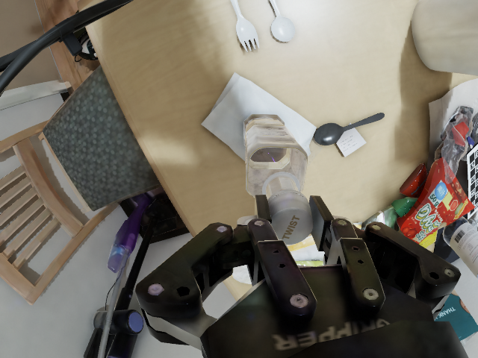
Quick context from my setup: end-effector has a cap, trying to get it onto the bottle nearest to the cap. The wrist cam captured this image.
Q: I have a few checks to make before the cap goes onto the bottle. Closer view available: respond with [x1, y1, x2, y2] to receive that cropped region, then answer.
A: [230, 140, 330, 240]
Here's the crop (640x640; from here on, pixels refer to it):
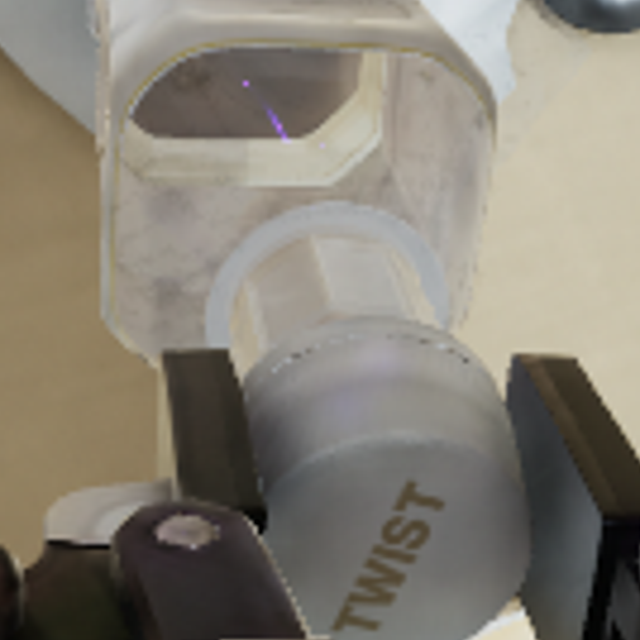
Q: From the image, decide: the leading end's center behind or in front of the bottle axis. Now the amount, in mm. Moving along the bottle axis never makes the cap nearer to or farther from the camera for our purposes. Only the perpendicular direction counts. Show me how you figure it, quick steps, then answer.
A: Leading end at [362, 443], bottle at [349, 396]
Gap along the axis ≈ 17.9 mm
Pushed straight on, it lands at [339, 363]
Its miss has a component of 35.1 px toward the viewer
Scale that way ≈ 7.11 px/mm
Offset = 35.1 / 7.11 = 4.9 mm
Answer: In front, 4.9 mm
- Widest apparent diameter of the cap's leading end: 292 px
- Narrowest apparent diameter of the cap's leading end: 238 px
